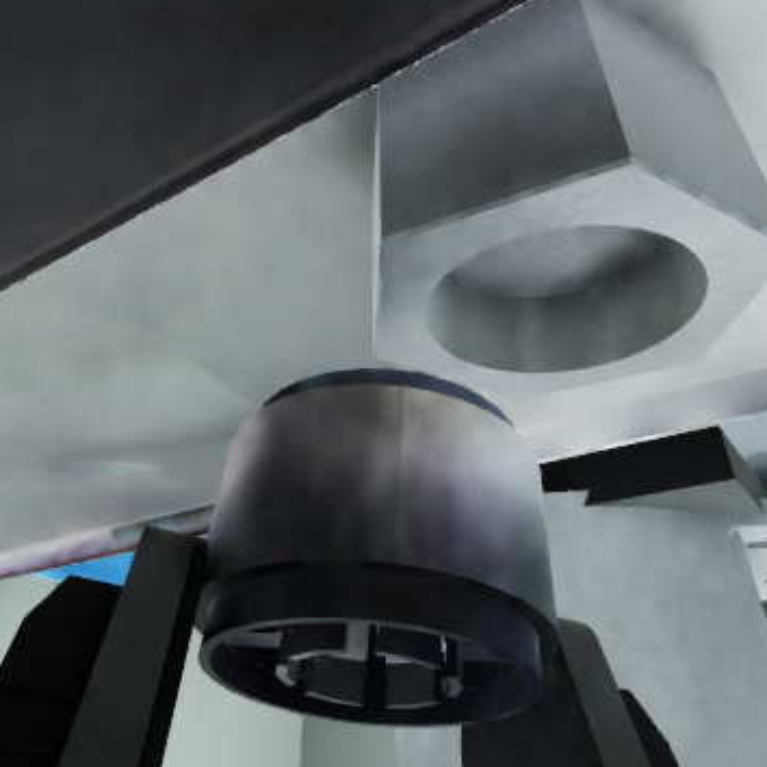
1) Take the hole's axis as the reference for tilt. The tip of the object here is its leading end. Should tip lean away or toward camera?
toward
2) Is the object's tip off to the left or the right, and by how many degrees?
The right, 3°
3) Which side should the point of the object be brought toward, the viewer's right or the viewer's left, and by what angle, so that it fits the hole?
The viewer's left, 3°
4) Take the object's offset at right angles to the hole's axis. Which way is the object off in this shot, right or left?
It's off to the left.
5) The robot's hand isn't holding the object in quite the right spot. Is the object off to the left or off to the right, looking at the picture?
It's off to the left.
